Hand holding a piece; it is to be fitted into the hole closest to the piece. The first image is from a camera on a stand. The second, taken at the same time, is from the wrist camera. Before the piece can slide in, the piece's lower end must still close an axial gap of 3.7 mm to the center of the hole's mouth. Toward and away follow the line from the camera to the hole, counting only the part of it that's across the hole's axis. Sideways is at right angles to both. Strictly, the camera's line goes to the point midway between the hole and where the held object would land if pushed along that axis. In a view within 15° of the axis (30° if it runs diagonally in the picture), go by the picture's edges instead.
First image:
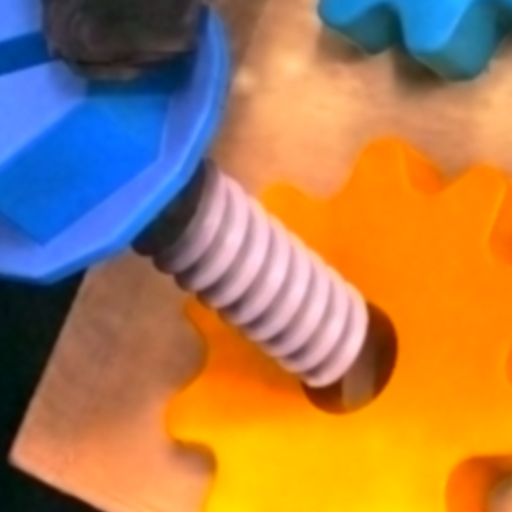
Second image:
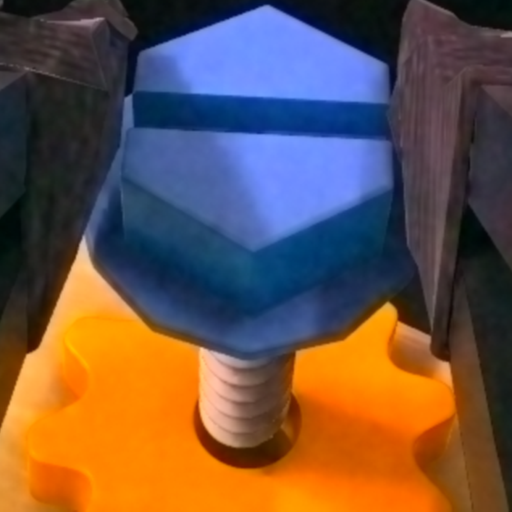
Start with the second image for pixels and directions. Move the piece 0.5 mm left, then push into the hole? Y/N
No. That move goes the wrong way. Tilt the piece's tail end 10 deg away from the camera, pivoting on its leading end. Move the piece 0.5 mm right. Then push it straight in.
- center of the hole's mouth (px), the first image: (346, 357)
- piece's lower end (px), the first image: (333, 345)
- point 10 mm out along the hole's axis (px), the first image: (297, 333)
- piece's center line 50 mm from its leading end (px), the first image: (61, 118)
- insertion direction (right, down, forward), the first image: [0.64, 0.23, 0.74]
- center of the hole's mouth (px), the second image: (248, 417)
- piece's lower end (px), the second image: (245, 401)
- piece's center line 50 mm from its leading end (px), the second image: (258, 170)
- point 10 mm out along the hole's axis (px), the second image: (253, 368)
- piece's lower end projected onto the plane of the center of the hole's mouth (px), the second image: (243, 419)
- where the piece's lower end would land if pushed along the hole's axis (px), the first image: (351, 354)
